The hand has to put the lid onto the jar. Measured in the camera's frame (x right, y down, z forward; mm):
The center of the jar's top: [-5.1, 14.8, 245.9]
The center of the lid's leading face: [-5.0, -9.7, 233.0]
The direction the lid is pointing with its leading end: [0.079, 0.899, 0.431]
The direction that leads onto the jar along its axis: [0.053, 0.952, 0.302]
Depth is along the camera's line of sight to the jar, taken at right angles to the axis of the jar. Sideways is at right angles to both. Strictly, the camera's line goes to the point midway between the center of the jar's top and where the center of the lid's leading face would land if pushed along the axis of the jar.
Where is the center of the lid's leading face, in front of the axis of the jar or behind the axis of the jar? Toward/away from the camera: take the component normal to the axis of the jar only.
In front

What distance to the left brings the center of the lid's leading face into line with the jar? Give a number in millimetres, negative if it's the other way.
+1.4

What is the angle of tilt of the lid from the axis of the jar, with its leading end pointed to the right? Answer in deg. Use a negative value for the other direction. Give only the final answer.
+2

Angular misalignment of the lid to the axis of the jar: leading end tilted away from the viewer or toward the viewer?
Away
